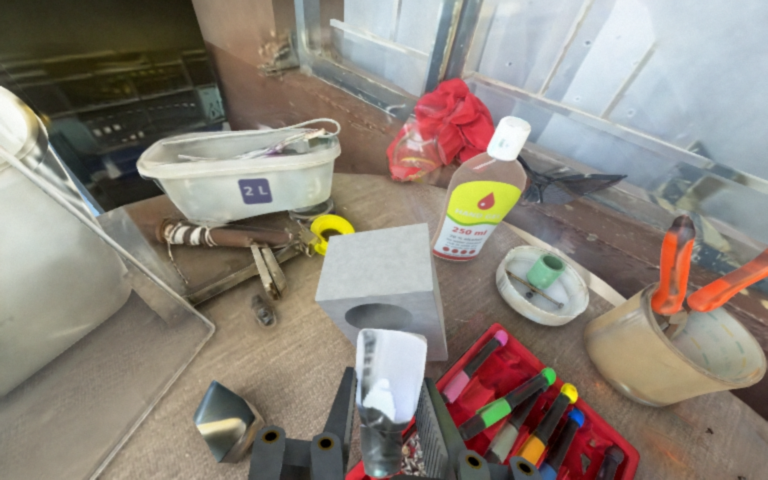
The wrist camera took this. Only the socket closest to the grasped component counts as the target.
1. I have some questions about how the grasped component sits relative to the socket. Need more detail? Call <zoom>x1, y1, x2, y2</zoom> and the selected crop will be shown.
<zoom>220, 190, 510, 480</zoom>
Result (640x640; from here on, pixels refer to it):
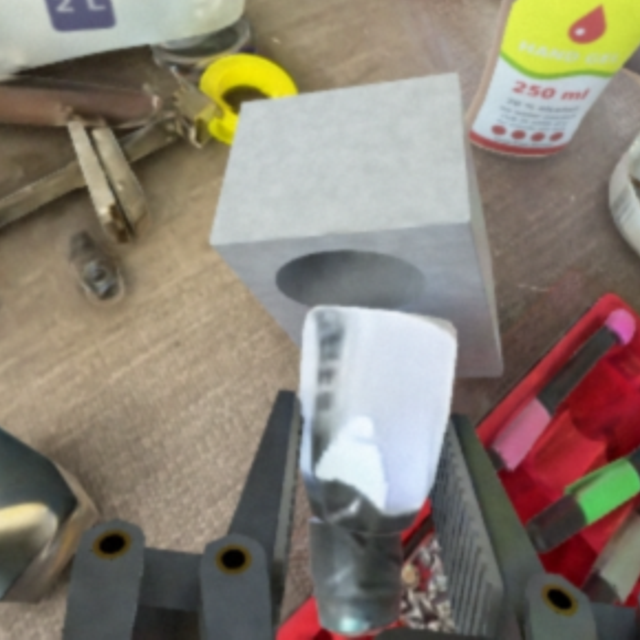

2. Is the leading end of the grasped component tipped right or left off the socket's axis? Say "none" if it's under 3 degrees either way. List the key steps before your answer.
Leading end at (381, 314)
50 mm back along its center line: (362, 518)
If it were straight, that would be at (376, 523)
The difference has a component of 13.0 px left
At about 4.08 px/mm, that's 13.0 / 4.08 = 3.2 mm
Its rear end leans asin(3.2 / 50) = 4° that way, so its leading end points right
Answer: right

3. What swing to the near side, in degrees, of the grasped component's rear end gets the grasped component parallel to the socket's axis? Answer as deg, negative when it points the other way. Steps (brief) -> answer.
If it were straight, the grasped component would be seen about 67° from end-on
It's seen about 86° from end-on
Its rear end leans 86 - 67 = 19° to the far side, so its leading end points to the near side
Answer: 19
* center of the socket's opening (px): (350, 284)
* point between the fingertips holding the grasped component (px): (367, 447)
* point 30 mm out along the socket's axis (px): (344, 392)
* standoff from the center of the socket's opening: 7.7 mm
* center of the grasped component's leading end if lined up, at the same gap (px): (349, 309)
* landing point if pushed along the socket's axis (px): (381, 289)
